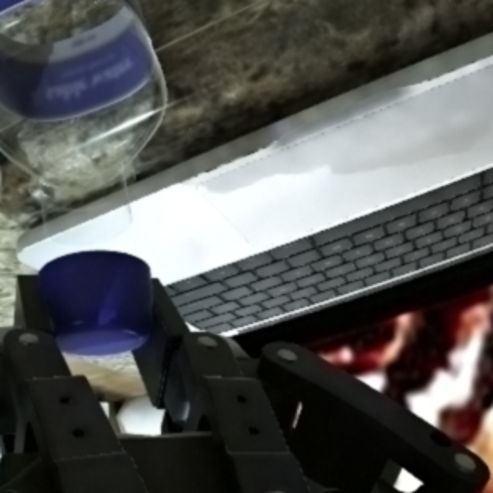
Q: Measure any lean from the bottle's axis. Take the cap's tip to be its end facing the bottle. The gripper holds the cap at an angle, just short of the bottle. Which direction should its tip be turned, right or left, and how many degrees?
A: Left, 4.1 degrees

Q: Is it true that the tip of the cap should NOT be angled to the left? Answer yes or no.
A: no

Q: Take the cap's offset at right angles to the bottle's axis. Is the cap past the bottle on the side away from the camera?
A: Yes

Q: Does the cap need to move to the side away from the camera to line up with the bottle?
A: No
